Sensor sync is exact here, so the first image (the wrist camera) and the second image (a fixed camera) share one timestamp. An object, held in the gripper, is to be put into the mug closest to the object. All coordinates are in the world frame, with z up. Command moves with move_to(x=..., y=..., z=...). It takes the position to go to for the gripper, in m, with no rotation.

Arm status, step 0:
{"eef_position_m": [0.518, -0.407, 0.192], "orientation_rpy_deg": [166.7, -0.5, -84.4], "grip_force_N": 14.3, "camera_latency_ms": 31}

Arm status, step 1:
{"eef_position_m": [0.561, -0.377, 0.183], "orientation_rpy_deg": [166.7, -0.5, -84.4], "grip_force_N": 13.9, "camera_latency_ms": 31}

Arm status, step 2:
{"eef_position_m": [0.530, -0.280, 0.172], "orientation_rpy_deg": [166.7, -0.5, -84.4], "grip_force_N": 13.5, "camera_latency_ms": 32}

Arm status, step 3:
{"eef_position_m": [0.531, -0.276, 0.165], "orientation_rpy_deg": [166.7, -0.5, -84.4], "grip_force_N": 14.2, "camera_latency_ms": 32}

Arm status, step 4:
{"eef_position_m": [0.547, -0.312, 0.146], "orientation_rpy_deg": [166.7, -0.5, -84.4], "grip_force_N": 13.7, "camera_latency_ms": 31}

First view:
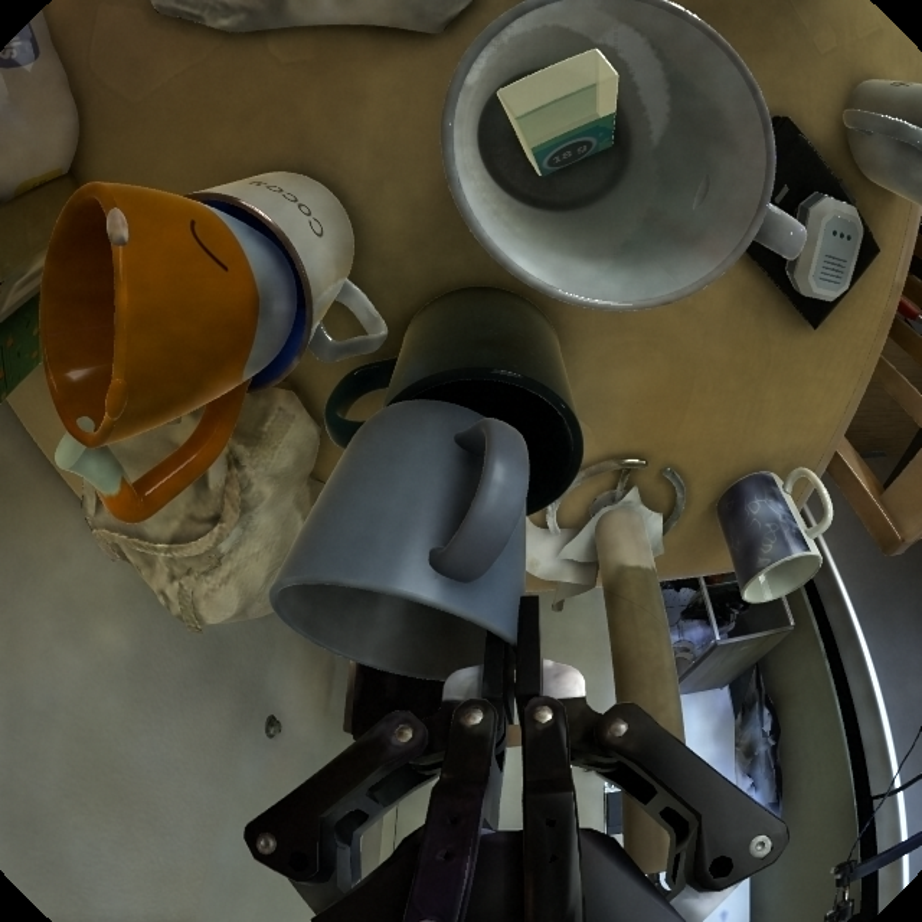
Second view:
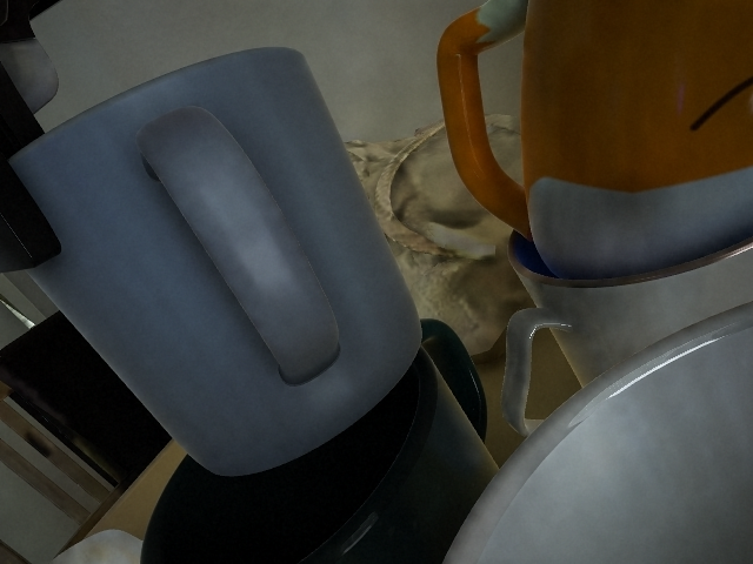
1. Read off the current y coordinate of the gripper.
-0.312
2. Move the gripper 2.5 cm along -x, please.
move_to(x=0.522, y=-0.312, z=0.146)
